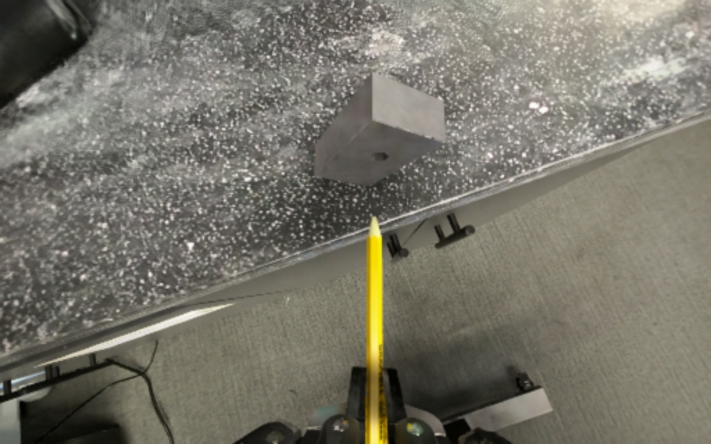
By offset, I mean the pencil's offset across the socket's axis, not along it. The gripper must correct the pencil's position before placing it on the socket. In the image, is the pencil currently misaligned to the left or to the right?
To the left
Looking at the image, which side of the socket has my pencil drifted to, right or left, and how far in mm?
Left, 2 mm
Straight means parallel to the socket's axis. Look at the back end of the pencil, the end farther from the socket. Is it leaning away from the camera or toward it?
Away
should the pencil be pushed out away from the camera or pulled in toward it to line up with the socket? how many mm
pulled in toward the camera, 4 mm
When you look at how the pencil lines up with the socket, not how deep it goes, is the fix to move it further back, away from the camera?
No
